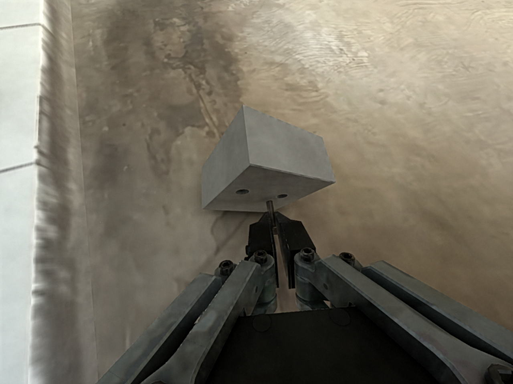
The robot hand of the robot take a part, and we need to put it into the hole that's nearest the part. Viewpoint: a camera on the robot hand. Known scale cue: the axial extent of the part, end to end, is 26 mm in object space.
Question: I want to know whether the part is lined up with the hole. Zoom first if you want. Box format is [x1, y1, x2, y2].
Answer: [220, 150, 320, 250]
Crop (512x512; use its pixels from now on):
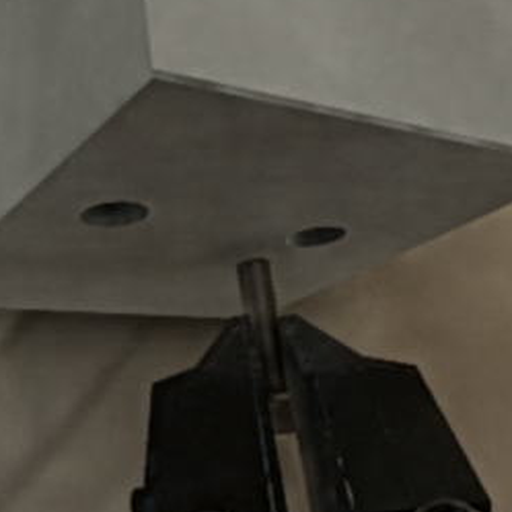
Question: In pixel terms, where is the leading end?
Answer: x=253, y=262
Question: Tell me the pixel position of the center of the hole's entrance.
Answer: x=316, y=237
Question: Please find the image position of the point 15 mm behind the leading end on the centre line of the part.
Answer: x=267, y=359
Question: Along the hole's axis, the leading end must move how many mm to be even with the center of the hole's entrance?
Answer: 1.9 mm
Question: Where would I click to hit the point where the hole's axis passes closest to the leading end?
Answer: x=318, y=249
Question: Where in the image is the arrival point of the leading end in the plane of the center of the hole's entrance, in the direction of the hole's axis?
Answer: x=251, y=251
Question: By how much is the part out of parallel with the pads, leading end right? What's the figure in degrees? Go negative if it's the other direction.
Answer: -2
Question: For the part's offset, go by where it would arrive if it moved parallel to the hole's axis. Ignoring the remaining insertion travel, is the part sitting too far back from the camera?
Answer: Yes.
